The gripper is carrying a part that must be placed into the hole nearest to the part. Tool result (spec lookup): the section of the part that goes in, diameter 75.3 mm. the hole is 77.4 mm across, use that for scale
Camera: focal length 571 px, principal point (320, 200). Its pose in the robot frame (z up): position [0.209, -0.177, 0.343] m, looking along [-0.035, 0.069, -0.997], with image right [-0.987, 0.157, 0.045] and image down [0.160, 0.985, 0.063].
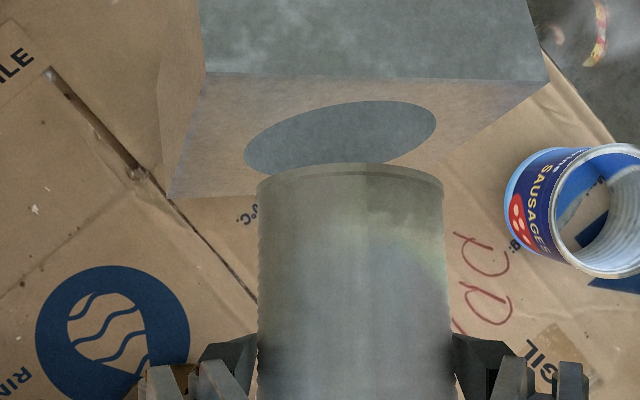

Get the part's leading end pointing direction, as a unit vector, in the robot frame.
[-0.16, -0.93, -0.34]
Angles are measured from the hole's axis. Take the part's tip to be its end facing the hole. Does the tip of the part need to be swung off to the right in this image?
No.
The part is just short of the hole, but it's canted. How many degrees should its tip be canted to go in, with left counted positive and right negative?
+9.2°
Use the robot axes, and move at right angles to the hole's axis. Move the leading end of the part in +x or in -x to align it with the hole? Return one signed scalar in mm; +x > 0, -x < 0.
0
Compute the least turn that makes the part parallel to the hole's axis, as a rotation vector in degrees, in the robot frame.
[0, -3, 9]
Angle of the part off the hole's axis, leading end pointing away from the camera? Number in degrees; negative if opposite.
1.2
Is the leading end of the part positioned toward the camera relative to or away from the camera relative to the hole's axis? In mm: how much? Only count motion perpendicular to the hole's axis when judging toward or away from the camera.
away, 7 mm
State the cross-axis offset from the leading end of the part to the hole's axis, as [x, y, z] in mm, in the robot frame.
[0.5, -2.4, 6.7]
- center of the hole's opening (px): (339, 144)
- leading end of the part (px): (348, 193)
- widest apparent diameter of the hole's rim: 196 px
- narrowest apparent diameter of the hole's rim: 69 px
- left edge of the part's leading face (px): (256, 196)
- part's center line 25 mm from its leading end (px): (349, 254)
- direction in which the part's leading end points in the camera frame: [0.00, -0.96, 0.28]
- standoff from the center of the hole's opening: 19 mm
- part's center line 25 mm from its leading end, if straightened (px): (359, 253)
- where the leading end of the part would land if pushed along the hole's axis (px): (340, 150)
